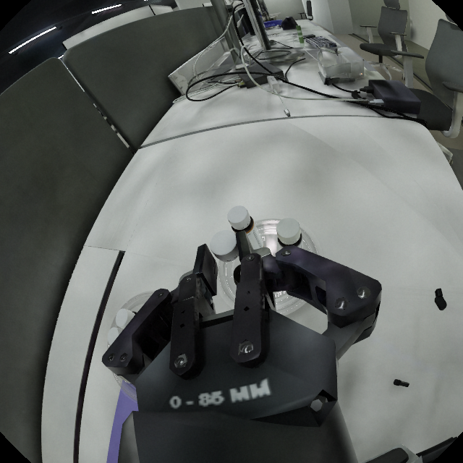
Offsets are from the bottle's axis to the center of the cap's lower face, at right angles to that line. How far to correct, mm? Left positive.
-3.2 mm

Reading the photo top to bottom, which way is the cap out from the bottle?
Toward the top

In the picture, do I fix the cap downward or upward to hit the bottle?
Fix it downward in the picture.

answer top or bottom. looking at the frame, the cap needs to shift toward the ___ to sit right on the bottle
bottom
